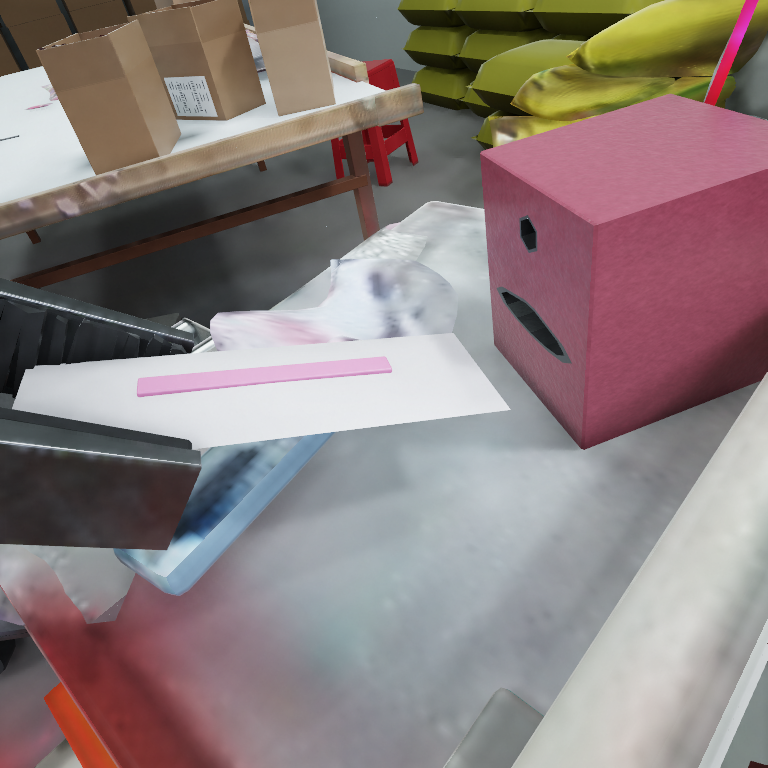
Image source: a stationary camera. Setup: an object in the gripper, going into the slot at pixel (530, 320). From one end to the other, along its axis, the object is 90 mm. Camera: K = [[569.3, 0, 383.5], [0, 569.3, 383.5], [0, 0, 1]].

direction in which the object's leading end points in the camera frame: [0.95, -0.10, 0.28]
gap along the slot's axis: 19.0 mm
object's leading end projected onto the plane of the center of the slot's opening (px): [557, 340]
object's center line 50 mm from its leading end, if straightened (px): [259, 445]

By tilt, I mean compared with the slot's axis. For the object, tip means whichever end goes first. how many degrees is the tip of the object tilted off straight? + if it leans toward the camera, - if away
-10°

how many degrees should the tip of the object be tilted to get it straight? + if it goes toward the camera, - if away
+10°

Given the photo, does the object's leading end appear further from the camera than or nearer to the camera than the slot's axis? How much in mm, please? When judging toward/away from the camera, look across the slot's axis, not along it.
nearer, 11.0 mm

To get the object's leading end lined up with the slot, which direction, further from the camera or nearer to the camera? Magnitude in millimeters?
further, 11.0 mm

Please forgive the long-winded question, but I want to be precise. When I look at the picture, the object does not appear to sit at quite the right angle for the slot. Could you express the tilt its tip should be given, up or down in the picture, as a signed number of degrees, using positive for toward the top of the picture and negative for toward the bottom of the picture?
+13°

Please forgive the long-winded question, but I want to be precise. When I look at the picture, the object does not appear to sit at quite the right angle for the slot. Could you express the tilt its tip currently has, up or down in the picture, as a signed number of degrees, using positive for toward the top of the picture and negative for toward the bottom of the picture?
-13°
